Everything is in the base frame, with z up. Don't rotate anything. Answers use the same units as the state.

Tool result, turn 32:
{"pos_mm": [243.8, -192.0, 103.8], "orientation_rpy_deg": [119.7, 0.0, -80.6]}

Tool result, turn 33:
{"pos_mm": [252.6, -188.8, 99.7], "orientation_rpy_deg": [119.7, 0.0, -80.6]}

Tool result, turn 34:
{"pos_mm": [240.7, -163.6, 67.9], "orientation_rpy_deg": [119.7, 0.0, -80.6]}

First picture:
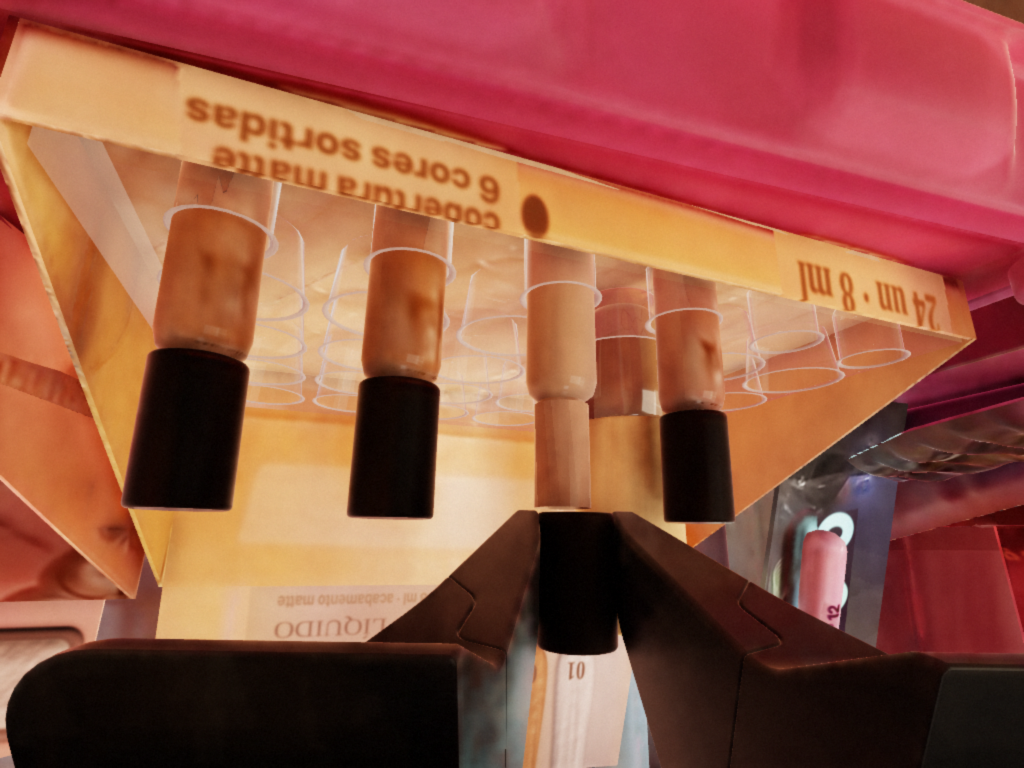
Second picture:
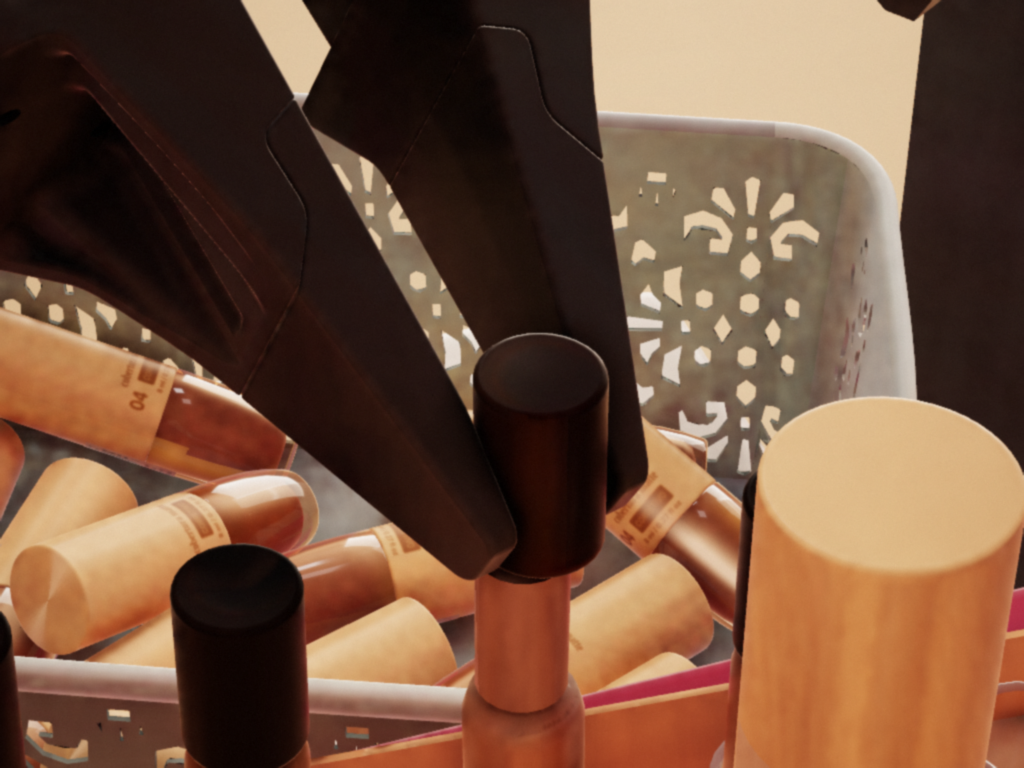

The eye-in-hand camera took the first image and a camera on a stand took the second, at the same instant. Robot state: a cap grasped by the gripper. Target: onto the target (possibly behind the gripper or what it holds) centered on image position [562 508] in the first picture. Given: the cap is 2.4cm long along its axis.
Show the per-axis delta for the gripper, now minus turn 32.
[-3.1, 28.4, -35.9]
